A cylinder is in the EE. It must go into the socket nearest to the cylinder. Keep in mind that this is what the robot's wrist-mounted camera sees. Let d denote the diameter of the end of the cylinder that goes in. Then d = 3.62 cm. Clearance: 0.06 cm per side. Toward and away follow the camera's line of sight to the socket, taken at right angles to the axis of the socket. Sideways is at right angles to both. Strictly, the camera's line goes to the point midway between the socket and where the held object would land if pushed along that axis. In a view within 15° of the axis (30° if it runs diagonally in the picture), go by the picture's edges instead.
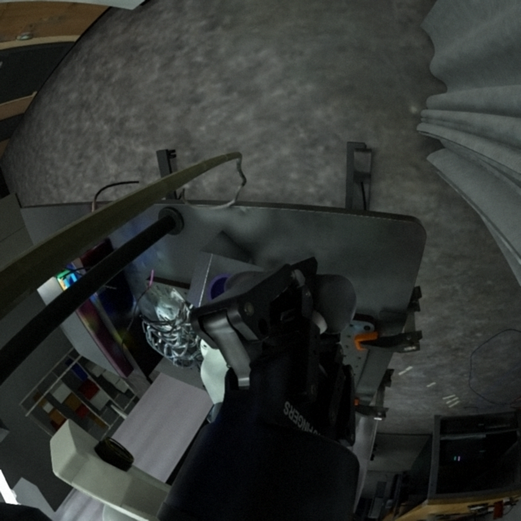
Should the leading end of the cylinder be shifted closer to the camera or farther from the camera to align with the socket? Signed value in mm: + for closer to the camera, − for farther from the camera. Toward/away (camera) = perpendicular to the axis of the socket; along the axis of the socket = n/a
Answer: -10

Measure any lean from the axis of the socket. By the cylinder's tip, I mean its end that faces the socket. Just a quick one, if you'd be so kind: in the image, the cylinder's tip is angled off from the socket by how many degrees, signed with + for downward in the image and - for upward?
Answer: +4.6°

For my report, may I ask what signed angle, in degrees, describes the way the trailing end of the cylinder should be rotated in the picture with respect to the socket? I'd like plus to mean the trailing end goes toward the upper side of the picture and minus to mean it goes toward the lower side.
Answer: -4.6°
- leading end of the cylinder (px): (233,286)
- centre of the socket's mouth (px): (224,292)
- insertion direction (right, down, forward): [-0.54, -0.09, 0.84]
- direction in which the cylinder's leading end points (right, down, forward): [-0.55, -0.01, 0.84]
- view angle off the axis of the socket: 27.9°

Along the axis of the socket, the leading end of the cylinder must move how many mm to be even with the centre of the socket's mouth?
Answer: Unclear at this size: roughly 21 to 55 mm. A closer look would help.
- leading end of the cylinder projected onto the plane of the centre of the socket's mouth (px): (221,282)
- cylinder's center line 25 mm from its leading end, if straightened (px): (244,291)
